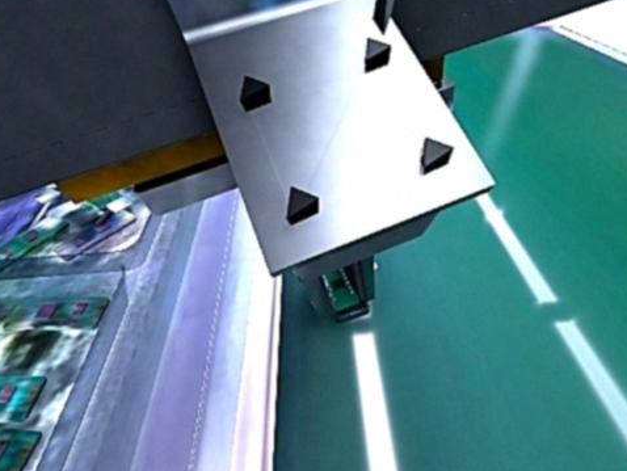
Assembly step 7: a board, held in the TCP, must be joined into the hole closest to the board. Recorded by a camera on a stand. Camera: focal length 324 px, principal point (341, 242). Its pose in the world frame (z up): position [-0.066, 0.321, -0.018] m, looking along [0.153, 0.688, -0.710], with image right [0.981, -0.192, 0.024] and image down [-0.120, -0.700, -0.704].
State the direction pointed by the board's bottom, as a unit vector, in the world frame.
[0.20, -0.04, -0.98]
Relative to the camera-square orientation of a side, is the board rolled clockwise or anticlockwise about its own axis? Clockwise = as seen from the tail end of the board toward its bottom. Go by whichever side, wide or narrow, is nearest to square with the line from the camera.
anticlockwise
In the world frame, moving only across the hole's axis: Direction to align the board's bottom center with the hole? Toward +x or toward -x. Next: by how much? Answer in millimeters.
+x, 2.2 mm
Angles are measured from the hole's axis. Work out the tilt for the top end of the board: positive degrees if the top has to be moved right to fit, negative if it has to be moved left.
+12°
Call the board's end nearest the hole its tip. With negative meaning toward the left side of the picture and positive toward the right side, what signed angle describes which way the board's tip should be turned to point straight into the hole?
-12°
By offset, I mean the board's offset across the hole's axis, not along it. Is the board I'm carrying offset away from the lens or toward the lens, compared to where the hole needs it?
It's offset toward the lens.
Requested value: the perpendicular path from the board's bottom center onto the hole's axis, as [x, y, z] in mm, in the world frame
[2.2, 2.7, 0.0]
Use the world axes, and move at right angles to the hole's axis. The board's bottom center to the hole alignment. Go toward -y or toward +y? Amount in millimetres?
+y, 2.7 mm
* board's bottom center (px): (336, 281)
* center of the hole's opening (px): (340, 284)
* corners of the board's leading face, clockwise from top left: (315, 263), (337, 254), (361, 301), (335, 312)
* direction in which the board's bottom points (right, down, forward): [0.18, 0.69, 0.70]
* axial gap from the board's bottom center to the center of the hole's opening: 5.8 mm
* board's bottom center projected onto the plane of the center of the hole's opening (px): (336, 289)
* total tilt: 12 deg
